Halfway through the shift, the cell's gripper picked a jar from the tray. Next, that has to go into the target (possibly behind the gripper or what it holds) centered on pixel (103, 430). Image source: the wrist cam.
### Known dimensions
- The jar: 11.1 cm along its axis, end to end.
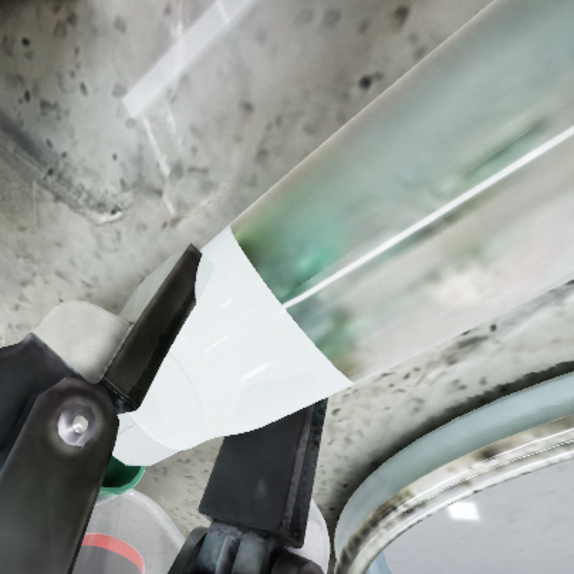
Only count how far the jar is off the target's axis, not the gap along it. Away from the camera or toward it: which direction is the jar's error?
Toward the camera.

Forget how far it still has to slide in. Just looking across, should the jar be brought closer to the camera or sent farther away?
farther away

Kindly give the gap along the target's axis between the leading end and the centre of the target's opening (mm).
16.9

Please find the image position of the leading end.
(126, 407)

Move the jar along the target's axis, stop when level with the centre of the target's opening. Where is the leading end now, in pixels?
(94, 430)

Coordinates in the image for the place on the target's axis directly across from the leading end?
(135, 408)

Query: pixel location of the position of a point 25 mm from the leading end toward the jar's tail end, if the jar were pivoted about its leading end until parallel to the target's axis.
(186, 364)

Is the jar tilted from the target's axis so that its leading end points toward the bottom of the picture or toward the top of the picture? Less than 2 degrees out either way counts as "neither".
neither

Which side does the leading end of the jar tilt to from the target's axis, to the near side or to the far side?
far side

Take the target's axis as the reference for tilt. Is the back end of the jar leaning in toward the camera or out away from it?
toward
